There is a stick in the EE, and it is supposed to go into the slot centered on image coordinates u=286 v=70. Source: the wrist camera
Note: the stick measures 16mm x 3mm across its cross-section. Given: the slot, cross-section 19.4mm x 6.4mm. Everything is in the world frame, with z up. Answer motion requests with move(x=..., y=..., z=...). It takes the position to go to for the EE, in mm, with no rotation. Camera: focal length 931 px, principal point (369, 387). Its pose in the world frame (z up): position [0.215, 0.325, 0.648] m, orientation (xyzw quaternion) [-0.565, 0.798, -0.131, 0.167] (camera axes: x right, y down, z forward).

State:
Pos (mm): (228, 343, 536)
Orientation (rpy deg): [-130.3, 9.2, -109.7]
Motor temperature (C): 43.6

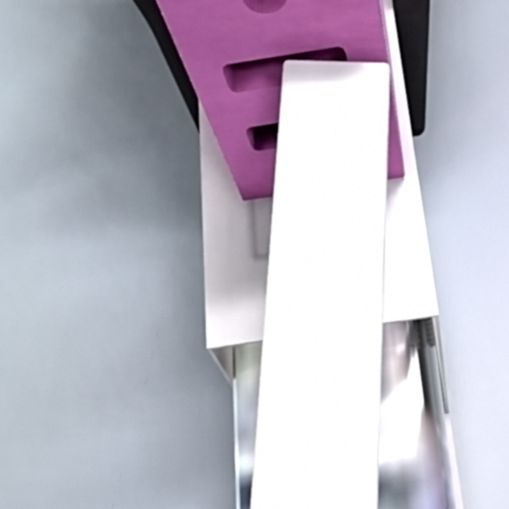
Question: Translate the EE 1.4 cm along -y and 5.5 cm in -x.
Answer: move(x=173, y=329, z=536)
